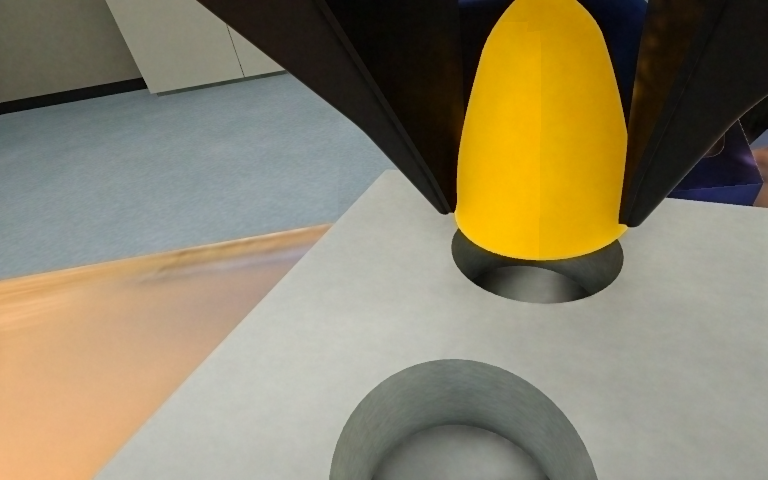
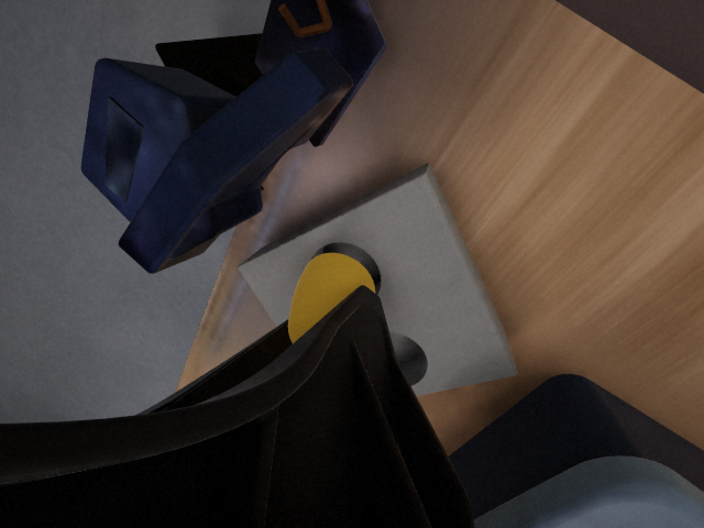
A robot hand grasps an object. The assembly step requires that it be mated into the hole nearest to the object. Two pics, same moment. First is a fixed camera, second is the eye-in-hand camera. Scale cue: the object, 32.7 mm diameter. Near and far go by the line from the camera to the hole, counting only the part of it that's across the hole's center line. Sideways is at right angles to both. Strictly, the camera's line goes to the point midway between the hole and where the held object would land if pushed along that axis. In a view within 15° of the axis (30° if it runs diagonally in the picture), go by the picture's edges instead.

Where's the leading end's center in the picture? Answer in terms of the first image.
[537, 208]
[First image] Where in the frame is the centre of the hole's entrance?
[532, 245]
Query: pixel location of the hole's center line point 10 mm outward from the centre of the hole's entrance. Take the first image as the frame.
[535, 205]
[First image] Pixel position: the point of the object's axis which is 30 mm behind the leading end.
[539, 50]
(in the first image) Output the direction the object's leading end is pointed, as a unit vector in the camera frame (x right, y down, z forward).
[0.21, 0.79, 0.58]
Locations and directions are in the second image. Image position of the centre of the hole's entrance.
[343, 277]
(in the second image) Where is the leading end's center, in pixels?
[338, 286]
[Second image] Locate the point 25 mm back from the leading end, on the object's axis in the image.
[316, 321]
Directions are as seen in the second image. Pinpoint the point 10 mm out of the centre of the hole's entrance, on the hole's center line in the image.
[337, 288]
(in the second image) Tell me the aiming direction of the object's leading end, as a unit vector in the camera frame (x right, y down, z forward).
[0.29, -0.45, 0.84]
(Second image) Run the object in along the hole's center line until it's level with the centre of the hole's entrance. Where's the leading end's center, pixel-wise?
[344, 277]
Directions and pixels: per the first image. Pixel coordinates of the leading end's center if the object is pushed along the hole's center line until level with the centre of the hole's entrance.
[534, 244]
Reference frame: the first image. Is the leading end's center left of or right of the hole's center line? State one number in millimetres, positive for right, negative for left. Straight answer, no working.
0.4
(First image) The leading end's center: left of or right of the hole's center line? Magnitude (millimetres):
Right, 0.4 mm
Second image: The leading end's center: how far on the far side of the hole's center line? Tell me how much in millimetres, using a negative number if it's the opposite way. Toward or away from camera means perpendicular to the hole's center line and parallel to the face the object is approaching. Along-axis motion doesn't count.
-0.5
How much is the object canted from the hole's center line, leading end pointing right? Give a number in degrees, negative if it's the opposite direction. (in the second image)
1
